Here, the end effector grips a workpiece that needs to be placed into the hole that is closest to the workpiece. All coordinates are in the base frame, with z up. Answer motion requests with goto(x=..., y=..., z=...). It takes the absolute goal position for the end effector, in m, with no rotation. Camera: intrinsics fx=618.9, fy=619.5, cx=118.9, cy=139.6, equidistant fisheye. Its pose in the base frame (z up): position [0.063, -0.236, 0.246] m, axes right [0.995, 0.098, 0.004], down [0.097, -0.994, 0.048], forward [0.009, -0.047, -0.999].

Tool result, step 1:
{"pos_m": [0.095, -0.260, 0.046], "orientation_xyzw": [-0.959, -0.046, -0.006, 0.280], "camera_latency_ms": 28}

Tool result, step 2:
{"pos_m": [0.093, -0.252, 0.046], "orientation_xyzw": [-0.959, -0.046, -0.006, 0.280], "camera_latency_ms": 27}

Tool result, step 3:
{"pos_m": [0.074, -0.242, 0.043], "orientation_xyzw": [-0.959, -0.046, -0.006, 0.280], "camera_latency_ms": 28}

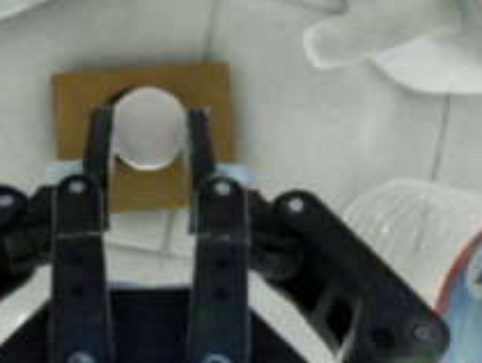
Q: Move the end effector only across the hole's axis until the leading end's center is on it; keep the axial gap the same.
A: goto(x=0.072, y=-0.242, z=0.043)

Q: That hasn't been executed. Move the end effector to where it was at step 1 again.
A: goto(x=0.095, y=-0.260, z=0.046)

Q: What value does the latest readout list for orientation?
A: [-0.959, -0.046, -0.006, 0.280]
